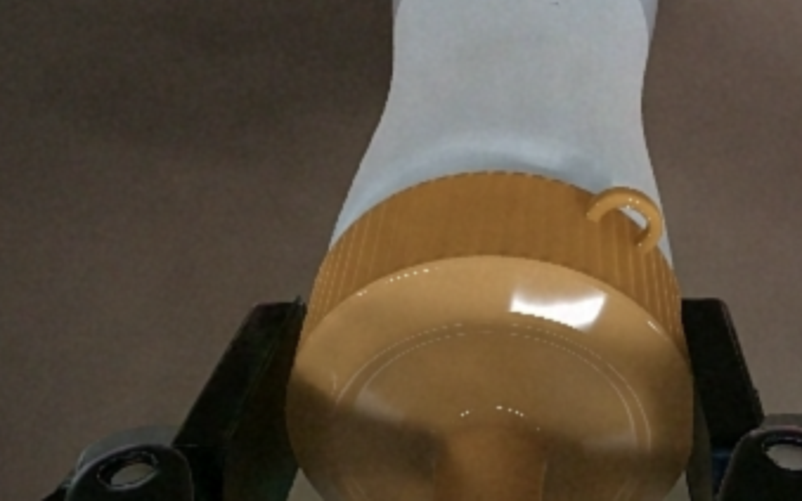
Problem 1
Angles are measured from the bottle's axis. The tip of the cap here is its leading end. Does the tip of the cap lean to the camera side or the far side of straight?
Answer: It leans to the camera side, by 4°.
